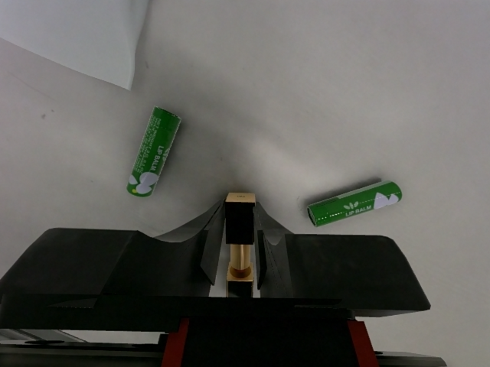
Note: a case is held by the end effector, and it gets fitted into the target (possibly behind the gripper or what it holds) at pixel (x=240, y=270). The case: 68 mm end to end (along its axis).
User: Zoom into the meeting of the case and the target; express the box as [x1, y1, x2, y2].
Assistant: [180, 210, 290, 320]
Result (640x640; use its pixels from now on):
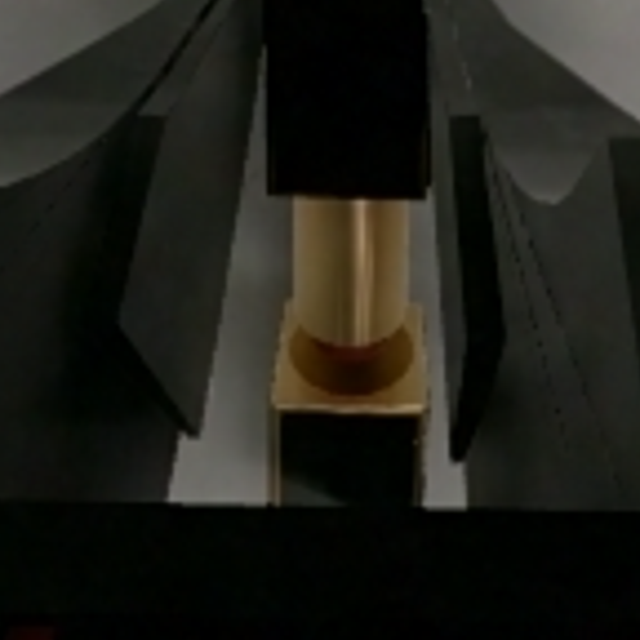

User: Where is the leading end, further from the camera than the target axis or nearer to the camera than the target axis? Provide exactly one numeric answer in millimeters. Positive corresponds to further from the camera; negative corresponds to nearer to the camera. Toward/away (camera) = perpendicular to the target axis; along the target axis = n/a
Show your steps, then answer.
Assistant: Leading end at [350, 334], target at [351, 348]
Gap along the axis ≈ 1.1 mm
Pushed straight in, it lands at [350, 340]
Its miss has a component of 7.6 px further from the camera
Scale that way ≈ 4.62 px/mm
Offset = 7.6 / 4.62 = 1.6 mm
=> 1.6

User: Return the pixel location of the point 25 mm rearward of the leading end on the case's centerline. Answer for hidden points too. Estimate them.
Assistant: [351, 193]

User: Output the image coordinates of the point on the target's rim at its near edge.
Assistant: [350, 396]

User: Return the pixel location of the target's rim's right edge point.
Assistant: [414, 349]

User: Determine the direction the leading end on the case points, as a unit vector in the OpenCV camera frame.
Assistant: [-0.02, 0.97, 0.25]

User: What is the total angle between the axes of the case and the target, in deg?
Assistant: 1
